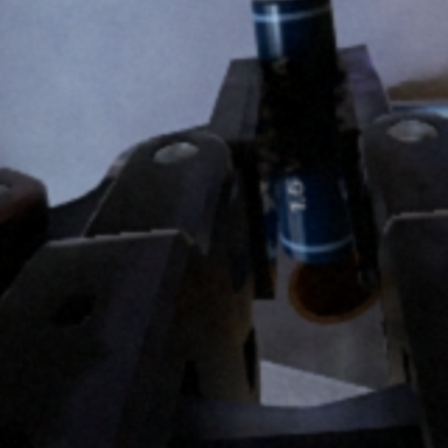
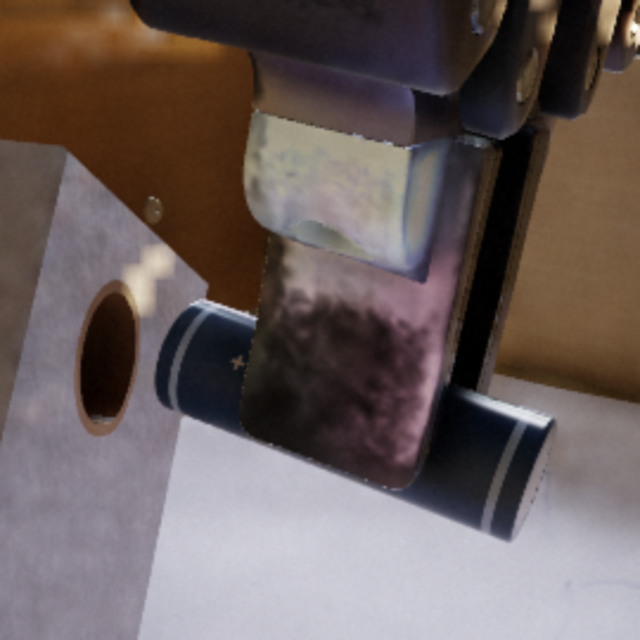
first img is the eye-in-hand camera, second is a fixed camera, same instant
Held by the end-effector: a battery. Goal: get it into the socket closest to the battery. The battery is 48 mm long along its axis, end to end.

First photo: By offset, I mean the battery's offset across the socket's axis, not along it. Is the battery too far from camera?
No

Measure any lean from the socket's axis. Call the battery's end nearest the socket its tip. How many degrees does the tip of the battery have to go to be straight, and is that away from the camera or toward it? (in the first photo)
5°, away from the camera

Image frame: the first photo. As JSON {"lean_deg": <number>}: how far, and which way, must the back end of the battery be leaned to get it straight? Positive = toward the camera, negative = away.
{"lean_deg": 5}

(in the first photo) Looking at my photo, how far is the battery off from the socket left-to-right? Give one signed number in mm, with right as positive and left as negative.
-0.8 mm

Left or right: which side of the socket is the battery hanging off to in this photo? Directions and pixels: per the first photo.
left

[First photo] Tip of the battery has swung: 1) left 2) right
1
